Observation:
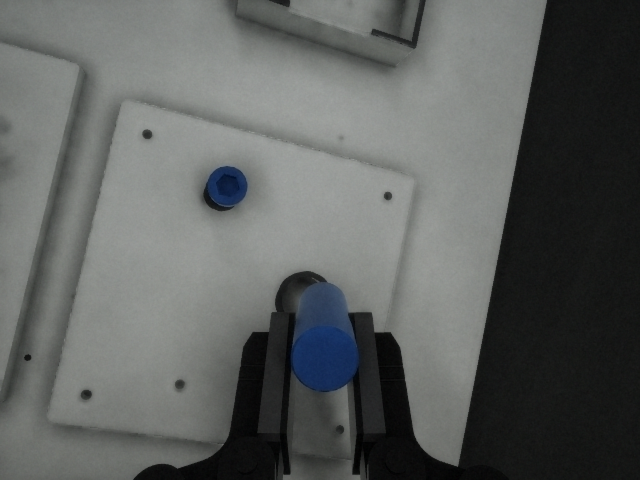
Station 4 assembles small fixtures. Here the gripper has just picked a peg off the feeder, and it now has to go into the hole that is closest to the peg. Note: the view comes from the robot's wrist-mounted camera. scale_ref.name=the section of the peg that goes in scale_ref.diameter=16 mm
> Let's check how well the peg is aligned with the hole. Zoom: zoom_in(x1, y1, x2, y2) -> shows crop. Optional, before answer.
zoom_in(250, 250, 460, 460)
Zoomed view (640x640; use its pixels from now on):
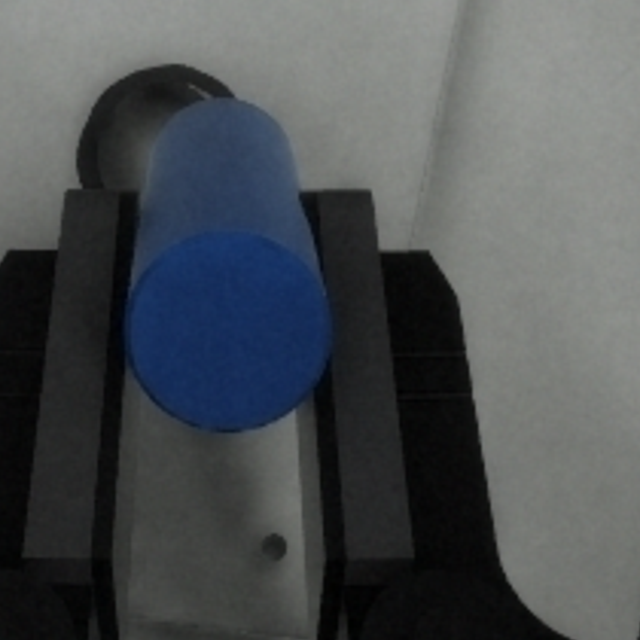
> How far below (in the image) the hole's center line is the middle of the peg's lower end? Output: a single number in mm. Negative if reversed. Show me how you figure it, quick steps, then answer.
Leading end at (222, 168), hole at (168, 153)
Gap along the axis ≈ 18.9 mm
Pushed straight in, it lands at (184, 150)
Its miss has a component of 2.6 px toward the top of the picture
Scale that way ≈ 8.26 px/mm
Offset = 2.6 / 8.26 = 0.3 mm
Answer: -0.3
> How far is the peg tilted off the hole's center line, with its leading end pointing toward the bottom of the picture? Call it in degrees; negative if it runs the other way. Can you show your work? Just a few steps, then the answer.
Leading end at (222, 168)
50 mm back along its center line: (224, 333)
If it were straight, that would be at (377, 243)
The difference has a component of 87.4 px toward the bottom of the picture
At about 13.04 px/mm, that's 87.4 / 13.04 = 6.7 mm
Its rear end leans asin(6.7 / 50) = 8° that way, so its leading end points toward the top of the picture
Answer: -8
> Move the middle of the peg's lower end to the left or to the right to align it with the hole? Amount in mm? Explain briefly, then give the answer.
Leading end at (222, 168), hole at (168, 153)
Gap along the axis ≈ 18.9 mm
Pushed straight in, it lands at (184, 150)
Its miss has a component of 16.2 px to the right
Scale that way ≈ 8.07 px/mm
Offset = 16.2 / 8.07 = 2.0 mm
Answer: left, 2.0 mm
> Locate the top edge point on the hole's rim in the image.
(168, 80)
